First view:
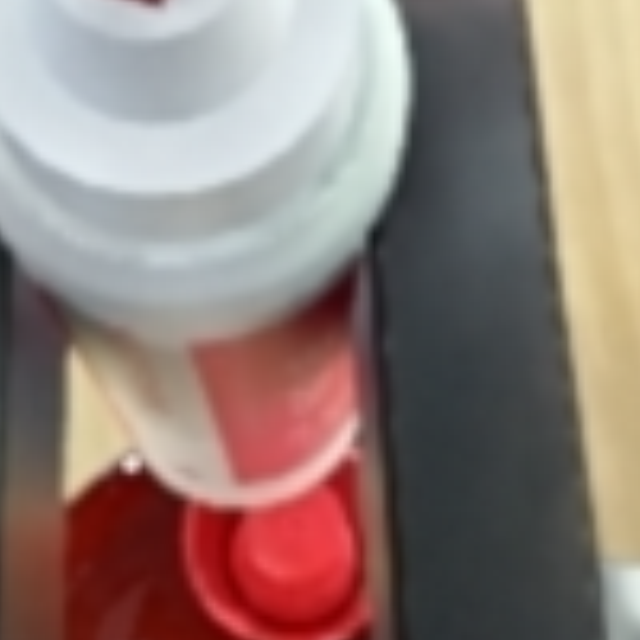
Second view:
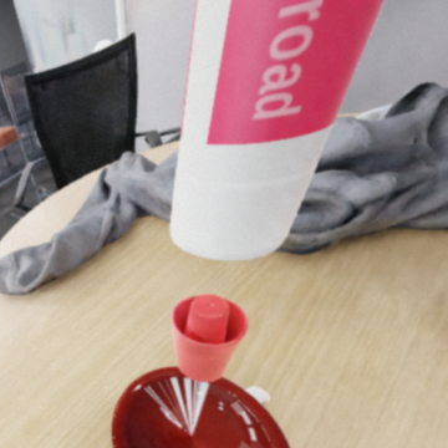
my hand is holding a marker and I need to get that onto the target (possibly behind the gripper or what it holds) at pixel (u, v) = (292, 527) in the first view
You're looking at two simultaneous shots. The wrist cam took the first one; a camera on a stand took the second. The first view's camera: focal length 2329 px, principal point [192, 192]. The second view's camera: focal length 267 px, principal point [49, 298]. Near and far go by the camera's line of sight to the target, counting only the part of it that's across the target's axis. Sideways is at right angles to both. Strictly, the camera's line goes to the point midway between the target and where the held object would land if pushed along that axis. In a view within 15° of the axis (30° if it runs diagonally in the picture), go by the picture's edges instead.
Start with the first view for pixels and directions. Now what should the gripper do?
Swing the marker's upper end 6 degrees up in the image, pivoting on its leading end. Move the marker 3.5 mm right and 6.0 mm down in the image. Then push it straight on.
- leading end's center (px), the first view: [241, 383]
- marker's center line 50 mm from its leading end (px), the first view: [215, 266]
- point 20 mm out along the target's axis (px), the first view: [290, 482]
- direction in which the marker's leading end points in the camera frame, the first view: [0.05, 0.20, 0.98]
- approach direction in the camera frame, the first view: [0.05, 0.31, 0.95]
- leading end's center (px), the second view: [222, 234]
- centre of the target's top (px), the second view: [210, 305]
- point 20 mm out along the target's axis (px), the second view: [221, 243]
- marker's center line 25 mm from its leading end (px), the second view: [266, 55]
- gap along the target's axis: 27.3 mm
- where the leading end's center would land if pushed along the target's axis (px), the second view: [206, 324]
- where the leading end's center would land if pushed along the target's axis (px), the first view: [250, 456]
